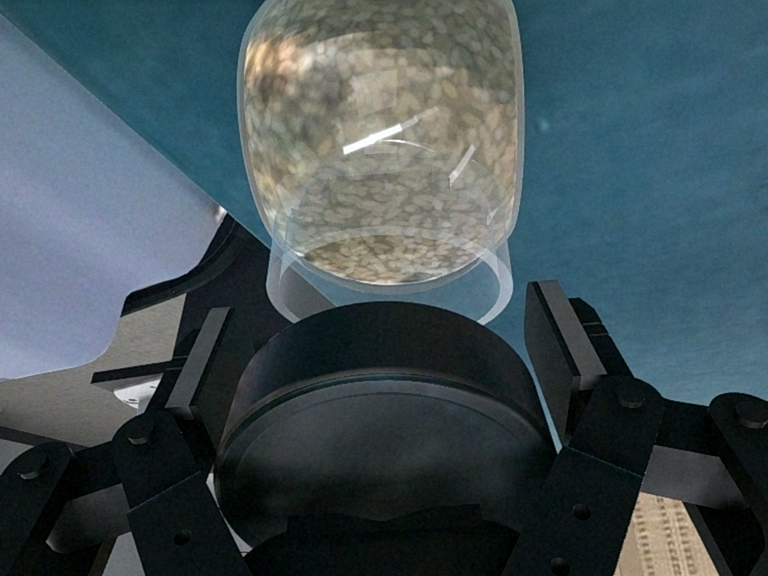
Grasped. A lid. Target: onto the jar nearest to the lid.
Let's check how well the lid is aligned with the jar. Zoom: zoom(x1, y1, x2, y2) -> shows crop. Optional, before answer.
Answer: zoom(270, 100, 710, 540)
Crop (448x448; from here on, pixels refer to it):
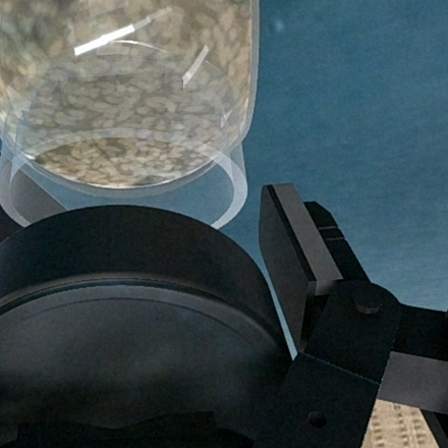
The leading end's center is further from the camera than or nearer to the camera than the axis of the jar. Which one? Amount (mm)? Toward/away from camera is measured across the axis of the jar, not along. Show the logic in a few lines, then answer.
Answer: Leading end at x=118, y=327, jar at x=121, y=201
Gap along the axis ≈ 31.3 mm
Pushed straight on, it lands at x=119, y=200
Its miss has a component of 1.2 px nearer to the camera
Scale that way ≈ 1.94 px/mm
Offset = 1.2 / 1.94 = 0.6 mm
=> 0.6 mm nearer
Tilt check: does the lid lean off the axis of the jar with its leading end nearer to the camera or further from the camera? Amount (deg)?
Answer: 27 degrees further
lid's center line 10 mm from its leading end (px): x=118, y=365
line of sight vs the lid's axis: 48 degrees
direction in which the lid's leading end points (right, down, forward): [0.00, -0.55, 0.84]
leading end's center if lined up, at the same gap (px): x=121, y=328
